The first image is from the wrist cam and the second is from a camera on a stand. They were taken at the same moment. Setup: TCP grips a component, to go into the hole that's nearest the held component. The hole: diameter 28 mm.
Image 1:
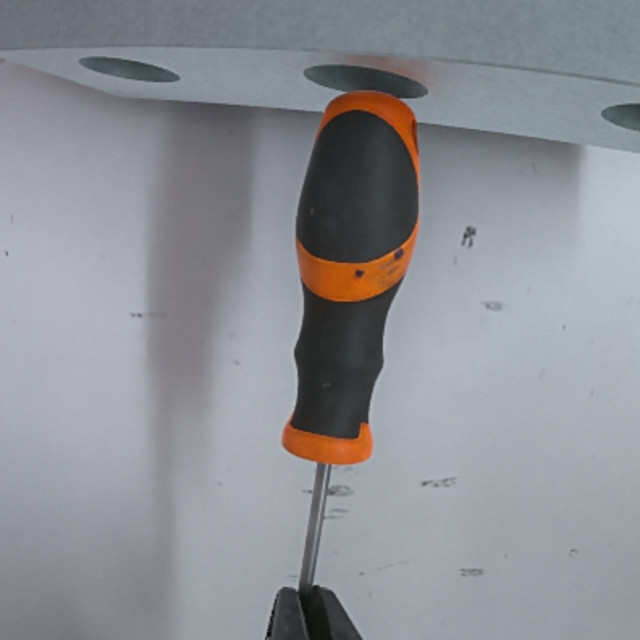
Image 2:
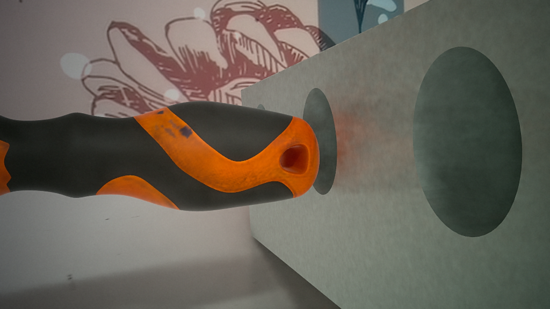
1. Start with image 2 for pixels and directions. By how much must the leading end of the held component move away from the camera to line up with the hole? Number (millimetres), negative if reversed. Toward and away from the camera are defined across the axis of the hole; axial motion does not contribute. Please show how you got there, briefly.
Image 2: leading end at (314, 157), hole at (318, 141)
Image 1: leading end at (373, 94), hole at (365, 83)
Let g be the gap along the axis, d the offset away from image 2's camera, and s the offset downward in image 2
s ≈ 4.0 mm
In image 2 it looks 1.2 mm out along the axis: 0.95 g + 0.32 d = 1.2
In image 1 it looks 2.2 mm across the axis (right is positive): -0.94 d + 0.33 s = 2.2
Solving: g = 1.6 mm, d = -0.9 mm
=> 0.9

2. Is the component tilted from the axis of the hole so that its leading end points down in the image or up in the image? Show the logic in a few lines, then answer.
Leading end at (314, 157)
50 mm back along its center line: (114, 157)
If it were straight, that would be at (115, 173)
The difference has a component of 16.1 px up in the image
At about 4.24 px/mm, that's 16.1 / 4.24 = 3.8 mm
Its back end leans asin(3.8 / 50) = 4° that way, so its leading end points down in the image
=> down

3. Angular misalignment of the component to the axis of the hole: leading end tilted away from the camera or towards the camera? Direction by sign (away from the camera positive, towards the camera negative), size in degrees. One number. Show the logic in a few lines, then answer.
If it were straight, the component would be seen about 72° from end-on
It's seen about 69° from end-on
Its back end leans 72 - 69 = 3° towards the camera, so its leading end points away from the camera
=> 3

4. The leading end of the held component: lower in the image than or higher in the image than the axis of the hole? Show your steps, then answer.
Leading end at (314, 157), hole at (318, 141)
Gap along the axis ≈ 1.6 mm
Pushed straight in, it lands at (320, 156)
Its miss has a component of 15.4 px down in the image
Scale that way ≈ 3.82 px/mm
Offset = 15.4 / 3.82 = 4.0 mm
=> lower
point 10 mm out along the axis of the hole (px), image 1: (358, 127)
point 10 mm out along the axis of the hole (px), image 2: (281, 144)
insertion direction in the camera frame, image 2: [0.97, -0.08, 0.24]
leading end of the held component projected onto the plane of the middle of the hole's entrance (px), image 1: (374, 87)
